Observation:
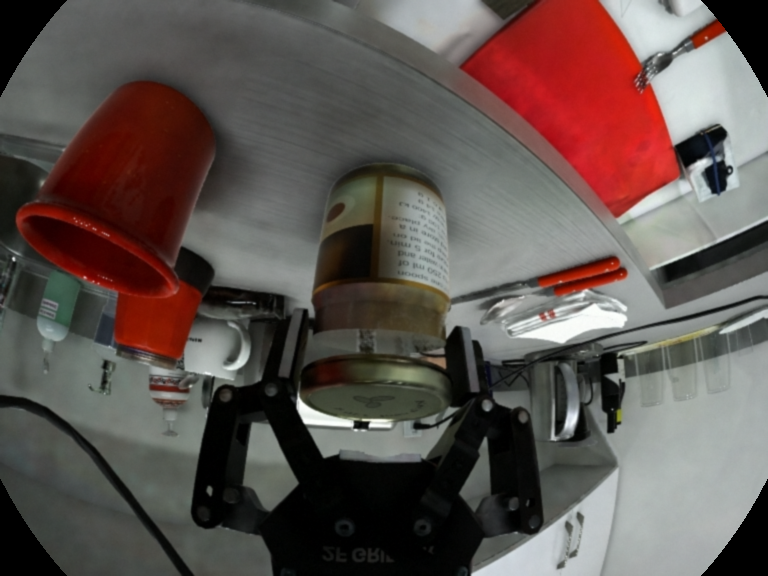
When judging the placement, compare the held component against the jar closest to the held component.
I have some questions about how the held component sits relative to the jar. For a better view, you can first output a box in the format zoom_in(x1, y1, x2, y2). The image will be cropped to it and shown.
zoom_in(220, 270, 460, 510)
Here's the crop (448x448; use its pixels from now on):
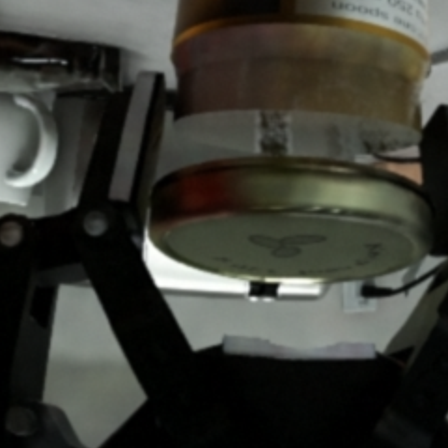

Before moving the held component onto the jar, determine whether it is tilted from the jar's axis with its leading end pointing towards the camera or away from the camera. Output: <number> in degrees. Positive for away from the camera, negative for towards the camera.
17

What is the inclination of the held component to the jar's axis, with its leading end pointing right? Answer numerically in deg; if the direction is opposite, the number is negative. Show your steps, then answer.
Leading end at (291,214)
10 mm back along its center line: (290,250)
If it were straight, that would be at (289,252)
The difference has a component of 0.5 px right
At about 3.86 px/mm, that's 0.5 / 3.86 = 0.1 mm
Its back end leans asin(0.1 / 10) = 1° that way, so its leading end points left
=> -1

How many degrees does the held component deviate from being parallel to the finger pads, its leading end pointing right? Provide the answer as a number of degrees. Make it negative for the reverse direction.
0

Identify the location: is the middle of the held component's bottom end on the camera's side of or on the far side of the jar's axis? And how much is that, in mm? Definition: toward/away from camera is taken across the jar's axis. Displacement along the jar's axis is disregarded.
Unclear from this view: probably between 6.0 mm to the camera's side and 7.0 mm to the far side. A closer look or another angle would help.
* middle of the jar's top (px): (296,138)
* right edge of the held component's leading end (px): (430,216)
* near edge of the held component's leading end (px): (293,154)
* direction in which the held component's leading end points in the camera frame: [0.02, -0.79, 0.62]
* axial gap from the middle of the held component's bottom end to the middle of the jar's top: 20.8 mm
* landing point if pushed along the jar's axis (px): (295,138)
